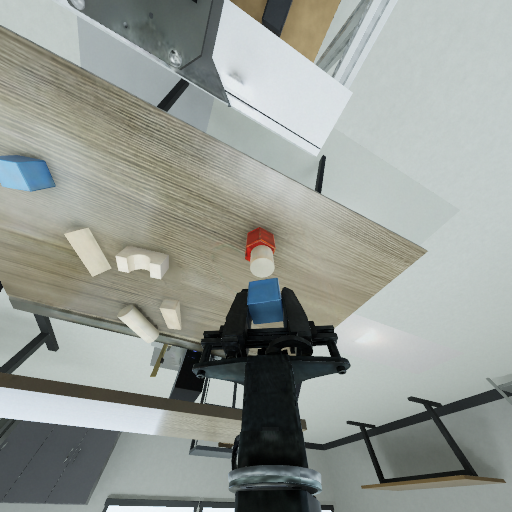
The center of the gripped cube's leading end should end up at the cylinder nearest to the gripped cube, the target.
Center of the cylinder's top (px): (262, 268)
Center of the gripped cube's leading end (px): (265, 289)
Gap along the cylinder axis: 30.5 mm
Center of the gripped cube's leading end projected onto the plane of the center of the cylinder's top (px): (264, 271)
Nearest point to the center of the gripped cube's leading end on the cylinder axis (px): (262, 286)

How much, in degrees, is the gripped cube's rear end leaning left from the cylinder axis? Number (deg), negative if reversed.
1

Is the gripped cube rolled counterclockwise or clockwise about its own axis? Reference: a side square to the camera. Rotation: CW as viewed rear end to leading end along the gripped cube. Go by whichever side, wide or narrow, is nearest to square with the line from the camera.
Counterclockwise

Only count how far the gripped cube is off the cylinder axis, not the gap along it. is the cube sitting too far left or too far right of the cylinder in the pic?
too far right

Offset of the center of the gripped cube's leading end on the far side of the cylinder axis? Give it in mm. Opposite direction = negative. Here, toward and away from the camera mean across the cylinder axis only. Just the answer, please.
4.2
